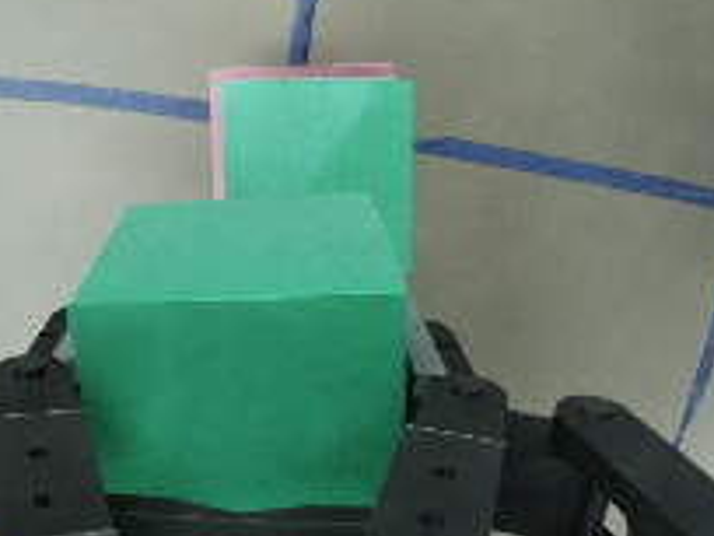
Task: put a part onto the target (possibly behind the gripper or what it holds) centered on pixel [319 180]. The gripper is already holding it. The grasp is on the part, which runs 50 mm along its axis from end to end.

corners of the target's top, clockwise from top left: (220, 81), (415, 78), (413, 276), (226, 279)
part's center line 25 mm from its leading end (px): (250, 362)
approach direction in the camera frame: [0.03, -0.23, 0.97]
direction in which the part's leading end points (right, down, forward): [0.03, -0.35, 0.94]
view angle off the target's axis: 8.4°
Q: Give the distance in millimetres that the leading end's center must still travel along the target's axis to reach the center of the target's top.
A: Can't tell exactly from nearly end-on: roughly 32 to 53 mm. A side view would help.
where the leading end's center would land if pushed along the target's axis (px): (257, 262)
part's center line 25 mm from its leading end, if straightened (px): (249, 346)
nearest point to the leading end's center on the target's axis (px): (329, 206)
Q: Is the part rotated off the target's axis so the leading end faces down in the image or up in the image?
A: up
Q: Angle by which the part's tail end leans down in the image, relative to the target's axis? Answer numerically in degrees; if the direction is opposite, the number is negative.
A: 7.2
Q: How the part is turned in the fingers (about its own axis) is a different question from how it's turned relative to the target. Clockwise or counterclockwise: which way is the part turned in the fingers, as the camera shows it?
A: counterclockwise
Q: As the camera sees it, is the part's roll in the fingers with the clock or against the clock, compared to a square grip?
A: against the clock
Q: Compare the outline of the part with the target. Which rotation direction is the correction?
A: Clockwise
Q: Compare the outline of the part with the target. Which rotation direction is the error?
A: Counterclockwise
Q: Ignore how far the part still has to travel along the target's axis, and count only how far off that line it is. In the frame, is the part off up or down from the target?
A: down
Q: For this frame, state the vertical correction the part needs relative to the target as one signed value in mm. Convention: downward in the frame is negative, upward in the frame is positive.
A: +21.1 mm
